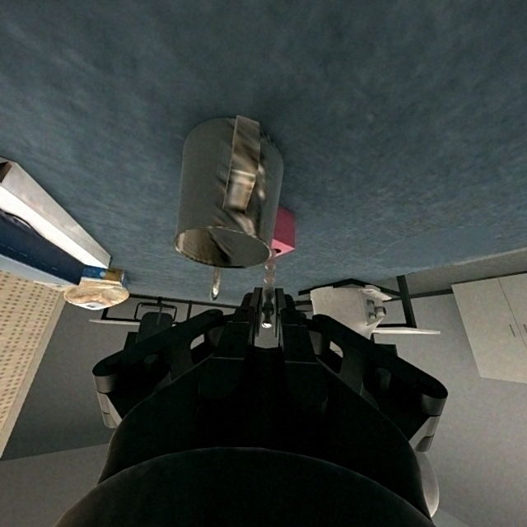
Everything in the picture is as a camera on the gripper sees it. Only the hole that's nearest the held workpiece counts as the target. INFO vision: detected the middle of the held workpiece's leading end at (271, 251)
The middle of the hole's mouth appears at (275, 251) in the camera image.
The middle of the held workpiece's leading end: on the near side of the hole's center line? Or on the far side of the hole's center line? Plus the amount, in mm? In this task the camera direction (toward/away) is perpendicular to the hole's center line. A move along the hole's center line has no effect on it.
Hard to tell from this view: probably between 10.0 mm to the near side and 1.0 mm to the far side. A closer look or another angle would help.

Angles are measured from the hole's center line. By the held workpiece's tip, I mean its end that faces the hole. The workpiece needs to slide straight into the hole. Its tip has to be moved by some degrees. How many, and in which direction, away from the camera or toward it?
19 degrees, toward the camera.

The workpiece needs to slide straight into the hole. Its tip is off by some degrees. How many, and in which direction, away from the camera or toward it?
19 degrees, away from the camera.

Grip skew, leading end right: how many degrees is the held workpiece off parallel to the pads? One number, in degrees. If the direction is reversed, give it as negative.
1

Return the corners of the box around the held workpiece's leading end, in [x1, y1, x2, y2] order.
[266, 248, 276, 255]

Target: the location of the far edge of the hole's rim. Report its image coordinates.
(275, 253)

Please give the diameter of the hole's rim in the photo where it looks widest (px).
11 px

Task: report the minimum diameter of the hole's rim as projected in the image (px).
5 px

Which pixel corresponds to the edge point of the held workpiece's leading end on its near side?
(271, 248)

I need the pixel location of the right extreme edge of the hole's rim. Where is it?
(281, 251)

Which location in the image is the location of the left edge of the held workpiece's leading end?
(266, 251)

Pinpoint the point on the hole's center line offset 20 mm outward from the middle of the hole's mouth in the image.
(275, 268)

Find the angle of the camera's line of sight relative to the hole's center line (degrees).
65 degrees

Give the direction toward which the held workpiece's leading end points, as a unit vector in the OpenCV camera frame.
[0.07, -0.77, 0.64]

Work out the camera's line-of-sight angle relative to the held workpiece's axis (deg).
47 degrees

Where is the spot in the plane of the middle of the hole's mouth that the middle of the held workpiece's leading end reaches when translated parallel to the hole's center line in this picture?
(271, 250)

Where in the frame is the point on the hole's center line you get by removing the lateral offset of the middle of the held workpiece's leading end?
(275, 252)

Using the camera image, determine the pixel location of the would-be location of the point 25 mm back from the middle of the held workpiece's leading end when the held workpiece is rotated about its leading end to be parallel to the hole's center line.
(270, 274)
